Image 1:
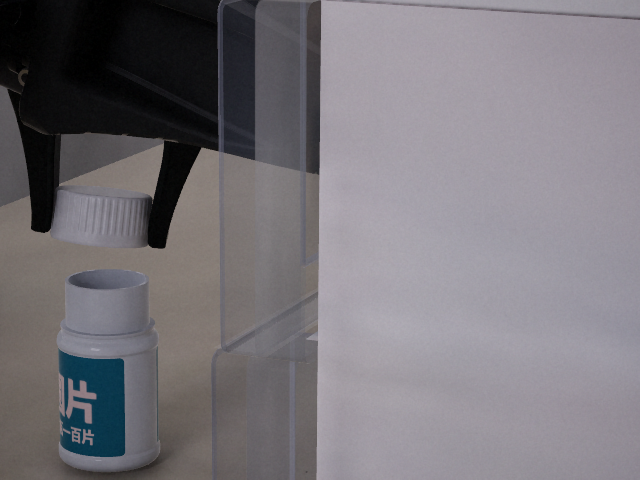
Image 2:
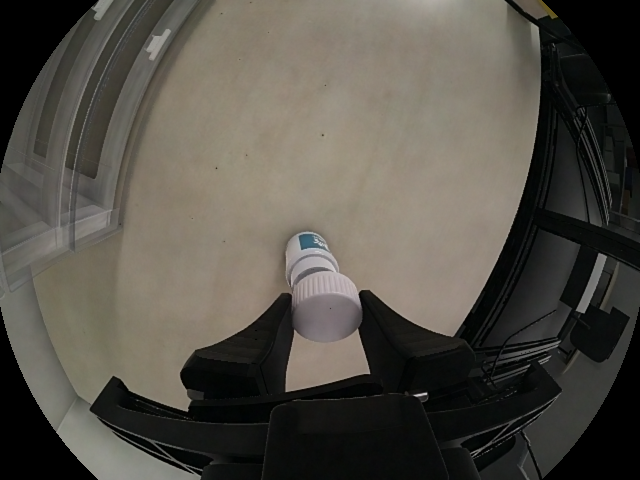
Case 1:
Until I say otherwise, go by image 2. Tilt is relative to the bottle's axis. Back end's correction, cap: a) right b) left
a
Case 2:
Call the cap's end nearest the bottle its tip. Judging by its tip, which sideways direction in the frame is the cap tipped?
Right
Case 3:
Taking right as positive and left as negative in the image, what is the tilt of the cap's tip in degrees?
7°
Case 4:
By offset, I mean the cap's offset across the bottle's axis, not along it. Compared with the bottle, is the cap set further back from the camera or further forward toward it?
Further forward
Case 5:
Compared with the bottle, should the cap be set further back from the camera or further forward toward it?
Further back
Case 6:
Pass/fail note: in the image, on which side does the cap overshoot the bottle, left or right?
Right
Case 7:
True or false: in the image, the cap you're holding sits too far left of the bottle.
False
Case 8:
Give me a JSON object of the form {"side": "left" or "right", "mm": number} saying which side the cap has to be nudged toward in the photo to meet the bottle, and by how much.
{"side": "left", "mm": 3.0}
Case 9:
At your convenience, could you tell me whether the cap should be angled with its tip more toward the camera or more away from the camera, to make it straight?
Away
